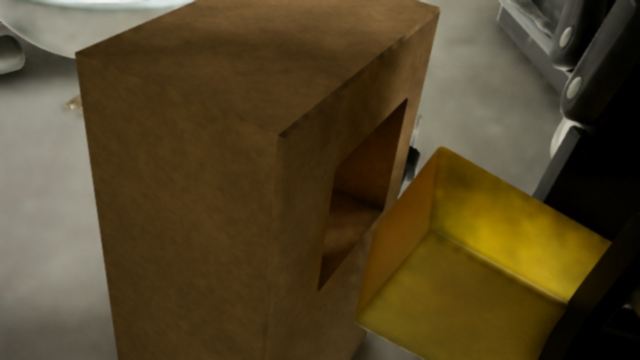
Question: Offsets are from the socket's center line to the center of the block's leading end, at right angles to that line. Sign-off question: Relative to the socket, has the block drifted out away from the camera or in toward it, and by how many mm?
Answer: In toward the camera, 2 mm
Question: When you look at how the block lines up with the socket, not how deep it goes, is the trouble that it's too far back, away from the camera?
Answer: No
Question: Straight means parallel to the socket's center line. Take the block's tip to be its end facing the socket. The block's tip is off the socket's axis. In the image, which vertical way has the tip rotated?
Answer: Up
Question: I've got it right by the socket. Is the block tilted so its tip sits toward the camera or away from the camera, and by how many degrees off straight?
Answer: Tip toward the camera, 26°
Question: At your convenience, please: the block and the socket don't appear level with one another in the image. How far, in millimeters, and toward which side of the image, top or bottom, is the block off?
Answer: Toward the bottom, 4 mm
